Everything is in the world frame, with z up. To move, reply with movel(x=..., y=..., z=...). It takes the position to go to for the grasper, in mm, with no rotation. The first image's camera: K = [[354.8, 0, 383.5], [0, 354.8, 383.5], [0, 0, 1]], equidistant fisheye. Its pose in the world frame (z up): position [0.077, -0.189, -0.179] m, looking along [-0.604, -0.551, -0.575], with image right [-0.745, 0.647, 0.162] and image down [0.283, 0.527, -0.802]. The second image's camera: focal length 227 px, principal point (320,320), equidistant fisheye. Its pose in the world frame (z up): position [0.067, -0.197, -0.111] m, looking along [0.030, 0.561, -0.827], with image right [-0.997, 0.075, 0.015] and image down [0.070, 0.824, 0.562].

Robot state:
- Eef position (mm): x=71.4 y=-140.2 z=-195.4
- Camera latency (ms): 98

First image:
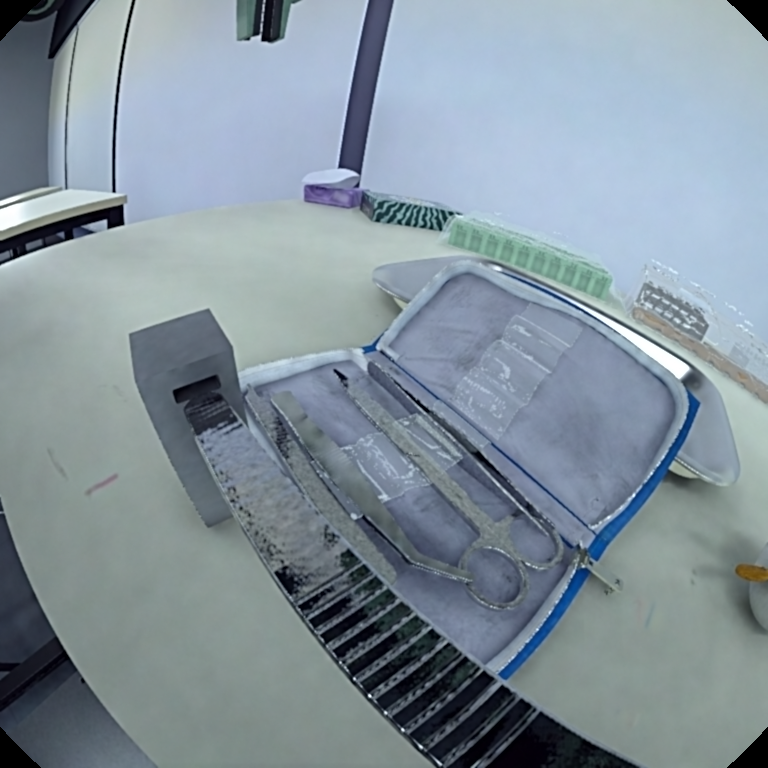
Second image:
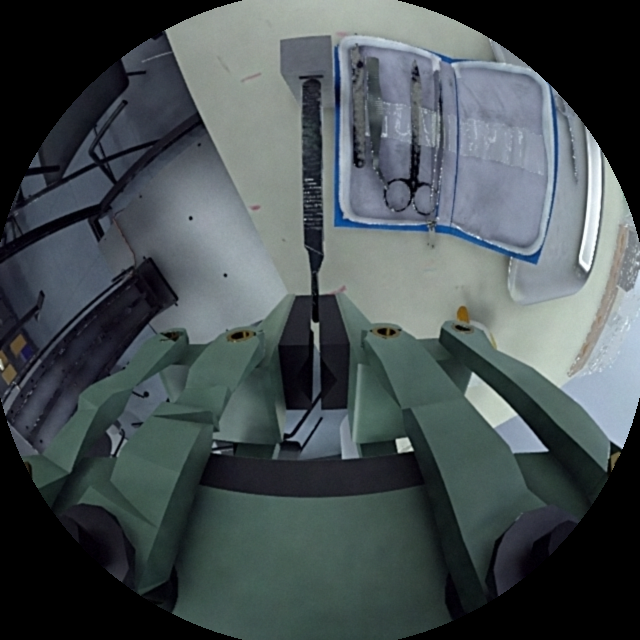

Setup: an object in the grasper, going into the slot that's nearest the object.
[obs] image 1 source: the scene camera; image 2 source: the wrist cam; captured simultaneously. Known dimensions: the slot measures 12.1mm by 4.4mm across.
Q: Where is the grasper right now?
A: x=71.4 y=-140.2 z=-195.4
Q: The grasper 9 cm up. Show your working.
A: Now at x=71.4 y=-140.2 z=-195.4
Move by x=0.0 y=0.0 z=90.0
x: 71.4 + 0.0 = 71.4
y: -140.2 + 0.0 = -140.2
z: -195.4 + 90.0 = -105.4
=> movel(x=71.4, y=-140.2, z=-105.4)
